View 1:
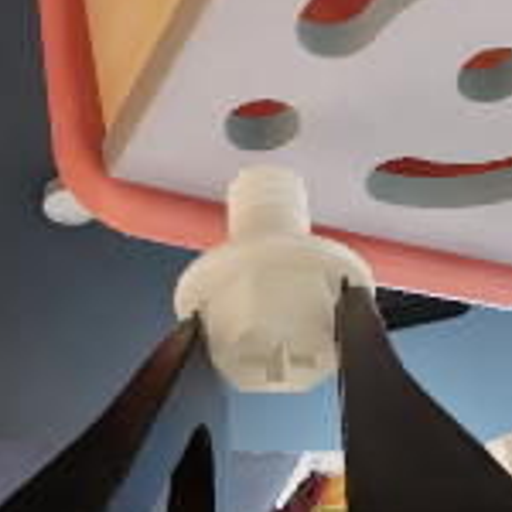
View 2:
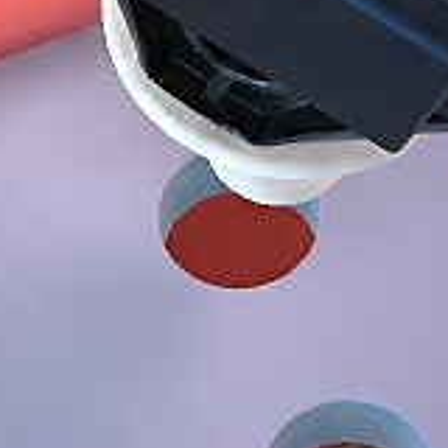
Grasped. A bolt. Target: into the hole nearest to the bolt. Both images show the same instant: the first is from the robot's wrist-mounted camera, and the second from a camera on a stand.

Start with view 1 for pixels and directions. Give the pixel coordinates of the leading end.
(267, 183)

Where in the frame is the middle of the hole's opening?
(261, 126)

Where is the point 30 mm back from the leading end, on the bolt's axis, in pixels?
(278, 317)

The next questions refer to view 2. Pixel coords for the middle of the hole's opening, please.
(238, 216)

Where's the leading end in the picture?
(277, 148)

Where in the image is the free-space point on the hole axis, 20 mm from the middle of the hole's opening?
(231, 113)

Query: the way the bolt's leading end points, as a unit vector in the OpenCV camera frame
[0.00, 0.46, 0.89]

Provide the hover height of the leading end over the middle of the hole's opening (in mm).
18.2 mm

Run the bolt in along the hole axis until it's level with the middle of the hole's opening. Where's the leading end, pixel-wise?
(281, 241)

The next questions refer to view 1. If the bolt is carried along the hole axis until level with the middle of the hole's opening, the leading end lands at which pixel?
(258, 110)

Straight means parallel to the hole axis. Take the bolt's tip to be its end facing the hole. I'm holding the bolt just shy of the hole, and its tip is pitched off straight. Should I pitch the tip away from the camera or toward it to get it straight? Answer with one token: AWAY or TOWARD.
TOWARD

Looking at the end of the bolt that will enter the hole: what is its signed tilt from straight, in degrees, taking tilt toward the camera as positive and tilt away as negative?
-5°

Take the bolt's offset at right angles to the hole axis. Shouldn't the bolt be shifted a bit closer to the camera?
No

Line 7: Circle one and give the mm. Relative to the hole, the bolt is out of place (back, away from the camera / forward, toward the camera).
Forward, toward the camera, 4.9 mm

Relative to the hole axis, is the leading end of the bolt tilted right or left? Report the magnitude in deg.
right, 2°

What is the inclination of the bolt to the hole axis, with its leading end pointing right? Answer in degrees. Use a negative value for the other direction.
2
